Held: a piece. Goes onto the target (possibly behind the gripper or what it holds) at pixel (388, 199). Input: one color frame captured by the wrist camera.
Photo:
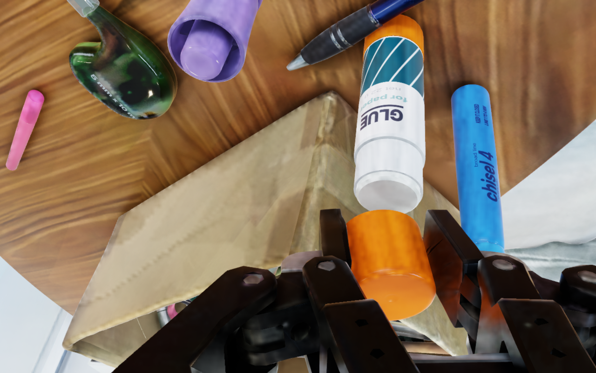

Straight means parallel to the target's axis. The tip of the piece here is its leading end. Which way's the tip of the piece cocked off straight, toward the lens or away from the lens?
Away
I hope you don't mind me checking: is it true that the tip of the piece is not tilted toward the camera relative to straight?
Yes
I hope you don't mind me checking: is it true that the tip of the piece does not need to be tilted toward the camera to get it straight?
No
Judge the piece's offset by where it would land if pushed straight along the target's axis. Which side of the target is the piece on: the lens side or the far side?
the far side
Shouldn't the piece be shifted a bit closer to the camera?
Yes
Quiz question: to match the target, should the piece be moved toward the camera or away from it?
Toward it
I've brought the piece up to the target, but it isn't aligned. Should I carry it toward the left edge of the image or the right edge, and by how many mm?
The right edge, 2 mm
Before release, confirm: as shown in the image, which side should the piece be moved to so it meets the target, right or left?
Right
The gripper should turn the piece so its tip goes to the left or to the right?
So the tip goes to the right.
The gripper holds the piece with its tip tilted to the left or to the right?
The tip is tilted to the left.
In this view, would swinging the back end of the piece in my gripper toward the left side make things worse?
No
